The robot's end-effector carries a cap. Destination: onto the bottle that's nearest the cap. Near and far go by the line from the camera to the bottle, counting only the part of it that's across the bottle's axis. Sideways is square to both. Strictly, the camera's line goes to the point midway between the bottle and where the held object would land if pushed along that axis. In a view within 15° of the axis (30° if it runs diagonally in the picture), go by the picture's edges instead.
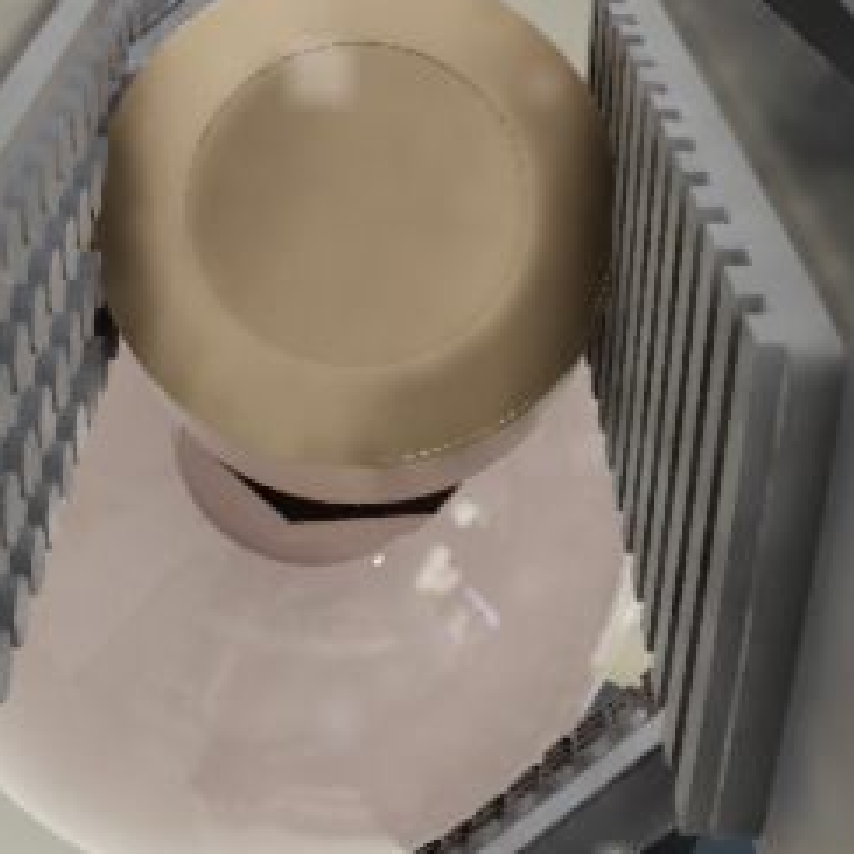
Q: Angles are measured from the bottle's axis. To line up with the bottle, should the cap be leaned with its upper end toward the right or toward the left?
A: Its upper end should be leaned toward the right.
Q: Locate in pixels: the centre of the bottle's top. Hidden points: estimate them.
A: (351, 346)
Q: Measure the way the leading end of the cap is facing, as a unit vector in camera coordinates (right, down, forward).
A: [0.03, 0.24, 0.97]
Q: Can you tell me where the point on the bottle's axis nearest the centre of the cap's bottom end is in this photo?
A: (360, 327)
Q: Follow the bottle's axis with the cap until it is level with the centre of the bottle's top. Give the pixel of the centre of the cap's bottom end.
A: (351, 292)
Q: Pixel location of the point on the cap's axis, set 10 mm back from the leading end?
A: (358, 224)
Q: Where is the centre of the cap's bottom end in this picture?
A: (360, 271)
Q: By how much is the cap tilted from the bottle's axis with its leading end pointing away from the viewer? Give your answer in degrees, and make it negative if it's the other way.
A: 4
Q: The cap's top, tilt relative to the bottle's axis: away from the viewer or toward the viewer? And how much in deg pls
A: 4 degrees toward
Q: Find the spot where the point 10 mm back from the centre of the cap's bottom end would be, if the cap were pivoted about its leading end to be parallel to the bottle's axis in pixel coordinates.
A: (381, 222)
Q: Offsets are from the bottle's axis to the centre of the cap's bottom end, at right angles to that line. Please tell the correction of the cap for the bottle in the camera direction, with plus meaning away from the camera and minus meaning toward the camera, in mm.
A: -3.3 mm
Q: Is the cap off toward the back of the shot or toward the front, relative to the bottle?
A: Toward the back
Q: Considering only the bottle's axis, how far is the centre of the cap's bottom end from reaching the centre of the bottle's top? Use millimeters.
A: Hard to tell from nearly end-on: probably 2 to 15 mm. A look from the side would help.
